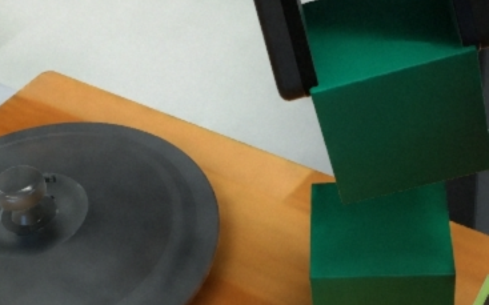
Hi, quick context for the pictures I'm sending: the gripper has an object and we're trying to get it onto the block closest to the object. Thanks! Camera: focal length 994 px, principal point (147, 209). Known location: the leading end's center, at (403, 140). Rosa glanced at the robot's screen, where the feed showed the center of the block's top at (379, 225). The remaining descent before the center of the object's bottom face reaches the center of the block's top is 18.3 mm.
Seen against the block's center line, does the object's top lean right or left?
left
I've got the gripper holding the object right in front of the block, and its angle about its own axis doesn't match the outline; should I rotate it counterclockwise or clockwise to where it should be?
Rotate it 7° clockwise.
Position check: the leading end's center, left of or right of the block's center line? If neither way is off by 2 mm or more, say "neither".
right
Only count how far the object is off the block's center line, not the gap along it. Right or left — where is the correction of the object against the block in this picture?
Left
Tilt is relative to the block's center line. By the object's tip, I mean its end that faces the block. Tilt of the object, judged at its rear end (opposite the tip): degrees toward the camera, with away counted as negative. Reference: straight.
2°
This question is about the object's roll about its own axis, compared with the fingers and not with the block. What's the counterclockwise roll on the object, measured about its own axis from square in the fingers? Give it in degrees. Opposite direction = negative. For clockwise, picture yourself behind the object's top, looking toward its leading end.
0
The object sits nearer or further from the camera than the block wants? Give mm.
Further, 7 mm.
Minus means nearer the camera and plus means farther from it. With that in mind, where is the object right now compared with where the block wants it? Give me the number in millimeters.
+7 mm
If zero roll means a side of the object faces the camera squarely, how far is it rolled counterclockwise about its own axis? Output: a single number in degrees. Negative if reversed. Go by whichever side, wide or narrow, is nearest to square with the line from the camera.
3
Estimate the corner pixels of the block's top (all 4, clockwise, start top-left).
(310, 182), (444, 176), (457, 275), (308, 278)
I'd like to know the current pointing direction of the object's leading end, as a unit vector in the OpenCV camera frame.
[0.33, 0.68, 0.66]
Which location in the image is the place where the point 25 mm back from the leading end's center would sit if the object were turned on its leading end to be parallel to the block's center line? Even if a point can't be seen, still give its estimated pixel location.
(402, 39)
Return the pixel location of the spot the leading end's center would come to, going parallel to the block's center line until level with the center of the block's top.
(403, 204)
